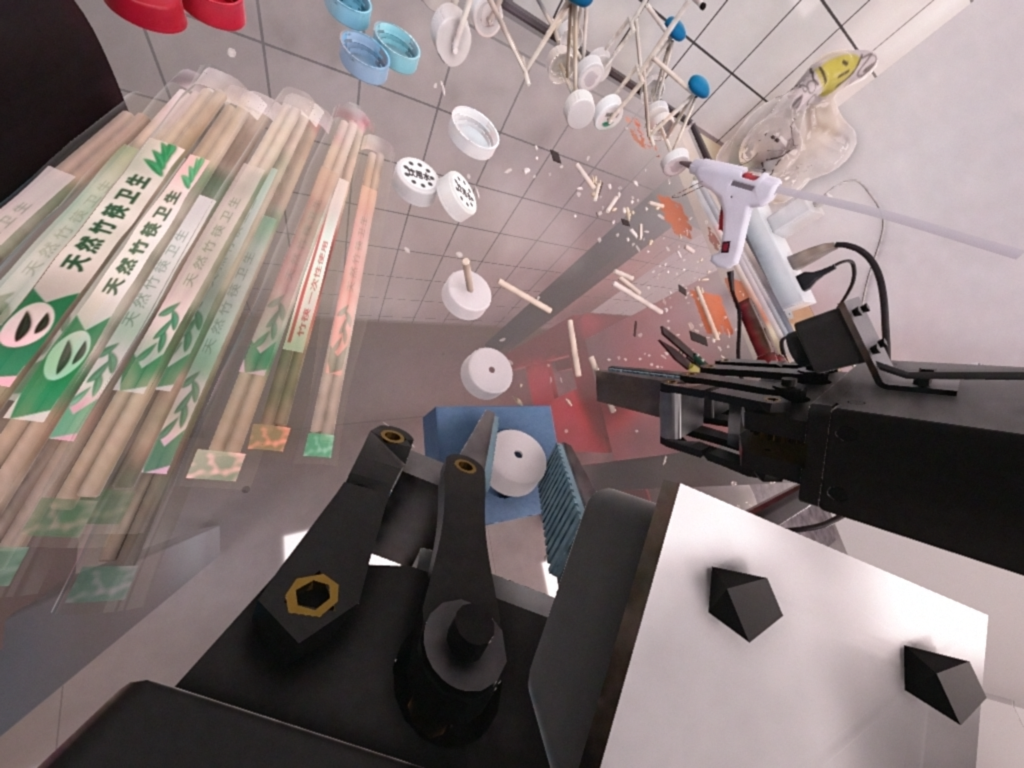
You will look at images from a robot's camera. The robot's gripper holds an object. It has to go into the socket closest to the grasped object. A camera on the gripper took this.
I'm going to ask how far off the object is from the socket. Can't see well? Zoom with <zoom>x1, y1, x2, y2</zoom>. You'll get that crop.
<zoom>420, 360, 590, 530</zoom>
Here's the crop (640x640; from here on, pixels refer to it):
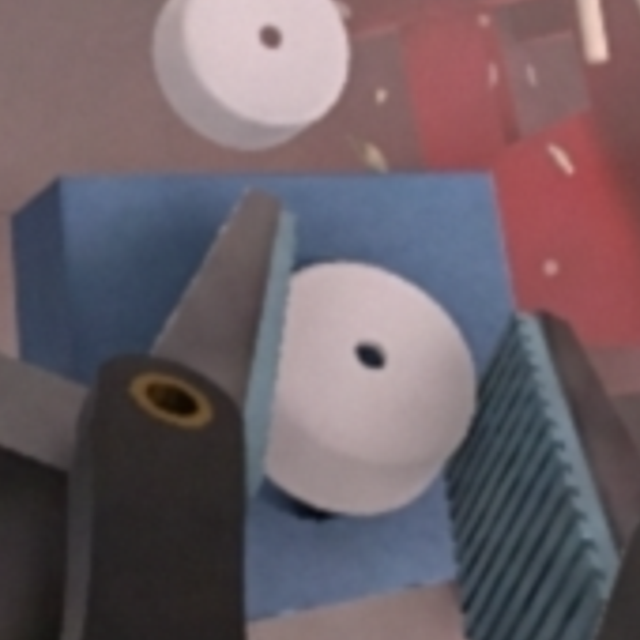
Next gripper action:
Tilt the object's tail end 25° down in the image, pivoting on its leading end. Shift the object 3 mm up in the image and 2 mm farther from the camera. Then guide it straight in.
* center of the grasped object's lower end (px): (338, 403)
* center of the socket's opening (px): (326, 385)
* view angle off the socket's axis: 29°
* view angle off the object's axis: 38°
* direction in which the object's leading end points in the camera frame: [-0.36, 0.69, 0.63]
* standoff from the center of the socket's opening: 7 mm
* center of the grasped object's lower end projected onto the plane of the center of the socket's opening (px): (315, 408)
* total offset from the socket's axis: 4 mm
